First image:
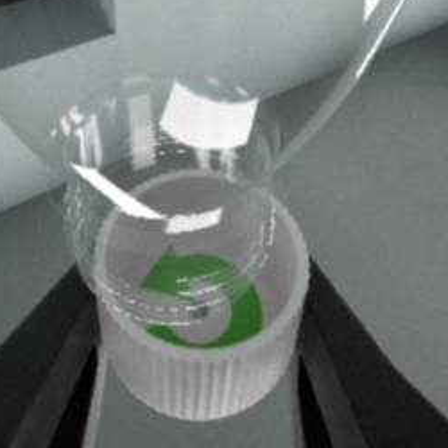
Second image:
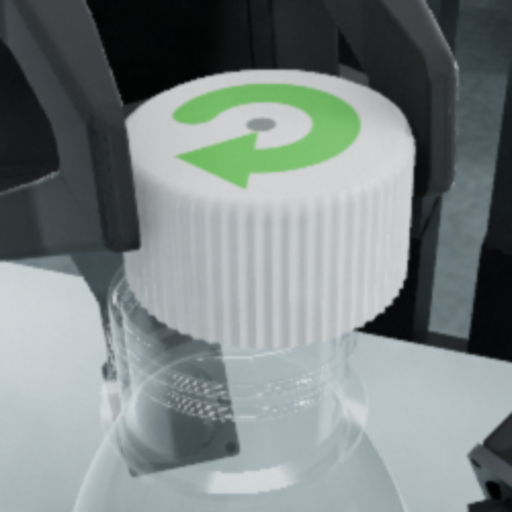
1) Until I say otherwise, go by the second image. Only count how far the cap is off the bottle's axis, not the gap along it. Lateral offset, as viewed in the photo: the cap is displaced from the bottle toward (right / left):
Right

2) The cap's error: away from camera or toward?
Away from the camera.

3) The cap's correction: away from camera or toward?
Toward the camera.

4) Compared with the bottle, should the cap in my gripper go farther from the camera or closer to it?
It should go closer to the camera.
